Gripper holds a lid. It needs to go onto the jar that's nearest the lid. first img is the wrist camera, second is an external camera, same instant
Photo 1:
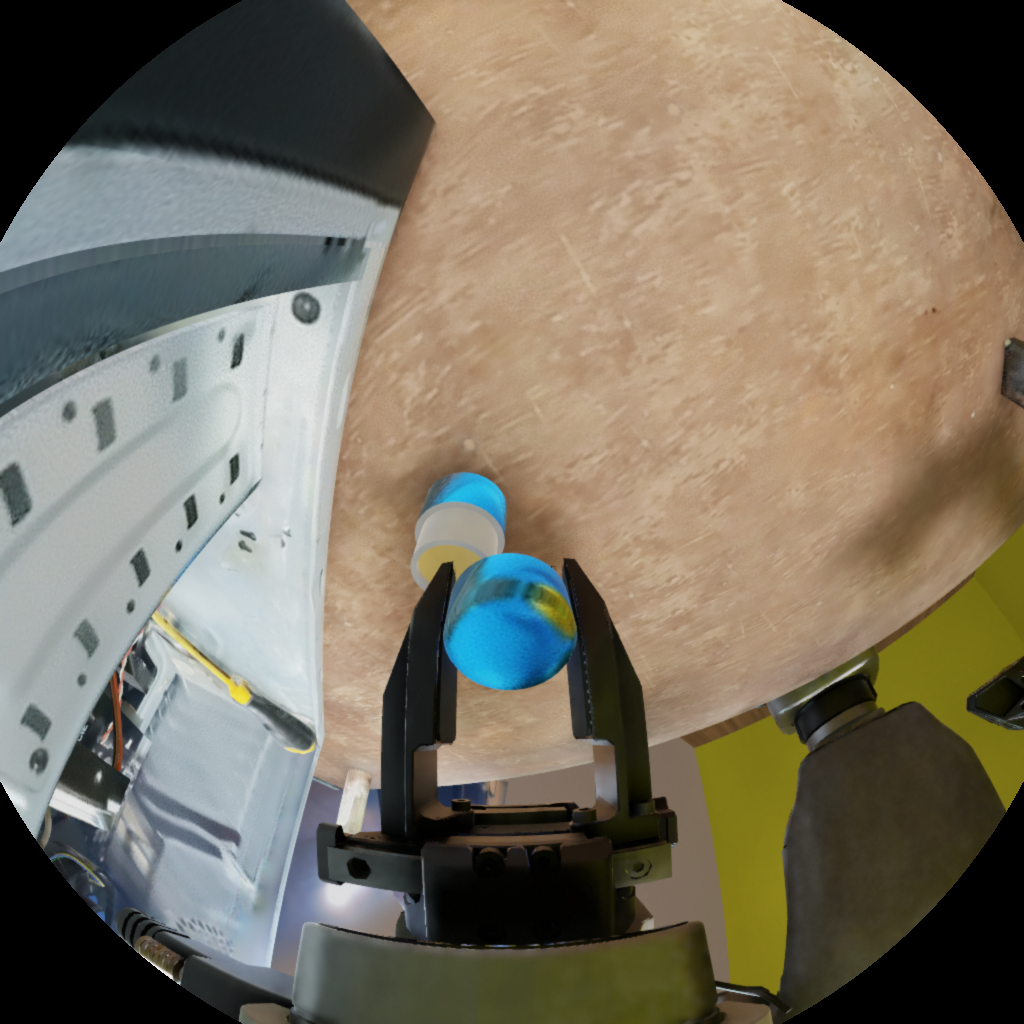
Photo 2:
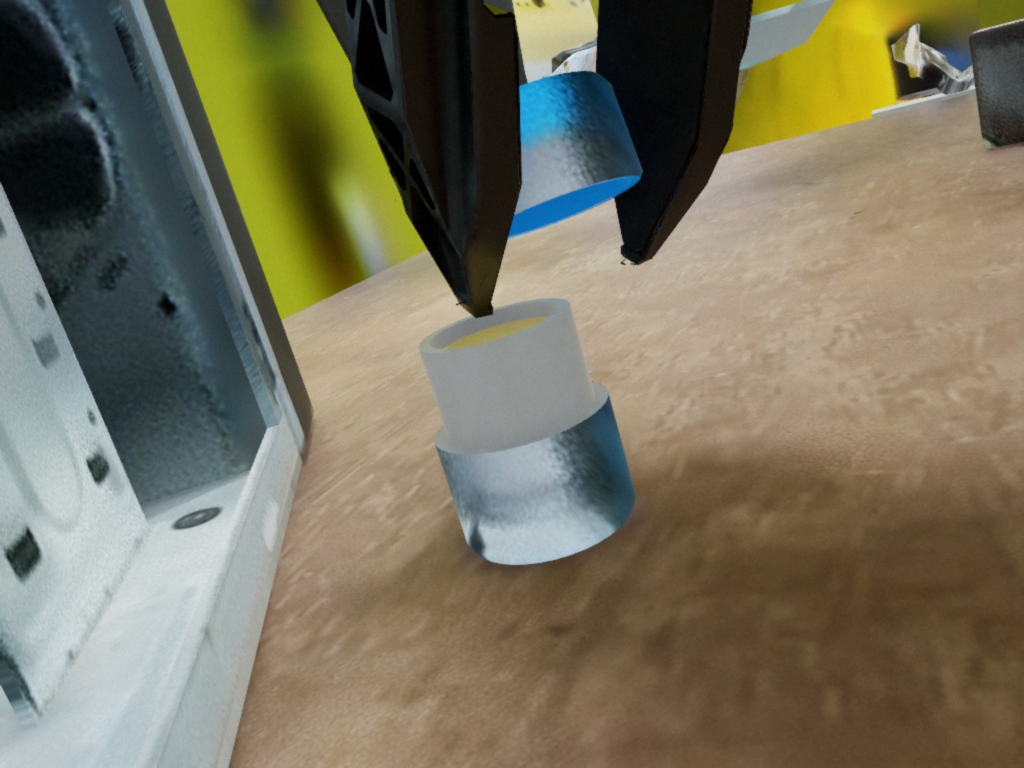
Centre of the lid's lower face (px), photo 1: (509,604)
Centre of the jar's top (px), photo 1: (452,573)
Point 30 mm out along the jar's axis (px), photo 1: (436,650)
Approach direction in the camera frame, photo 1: [0.03, -0.56, 0.82]
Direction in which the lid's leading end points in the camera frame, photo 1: [-0.02, -0.33, 0.94]
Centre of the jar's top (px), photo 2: (493,324)
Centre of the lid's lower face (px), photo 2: (555,211)
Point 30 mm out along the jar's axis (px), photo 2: (442,150)
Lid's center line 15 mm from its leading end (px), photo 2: (526,131)
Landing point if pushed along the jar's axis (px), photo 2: (576,288)
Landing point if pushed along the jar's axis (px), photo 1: (510,570)

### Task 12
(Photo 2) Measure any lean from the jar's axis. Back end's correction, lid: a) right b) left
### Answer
a

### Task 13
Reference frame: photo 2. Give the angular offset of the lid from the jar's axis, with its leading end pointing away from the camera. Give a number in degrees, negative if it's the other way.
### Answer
-14.6

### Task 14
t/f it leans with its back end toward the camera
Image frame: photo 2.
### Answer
false

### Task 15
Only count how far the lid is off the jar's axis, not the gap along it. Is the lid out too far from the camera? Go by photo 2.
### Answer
Yes

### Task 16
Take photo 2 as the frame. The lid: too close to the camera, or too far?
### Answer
Too far

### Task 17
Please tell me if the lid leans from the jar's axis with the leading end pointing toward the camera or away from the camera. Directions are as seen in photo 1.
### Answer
Away

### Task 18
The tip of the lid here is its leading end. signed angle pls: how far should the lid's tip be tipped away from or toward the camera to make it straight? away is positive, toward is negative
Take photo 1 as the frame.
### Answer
-15.2°
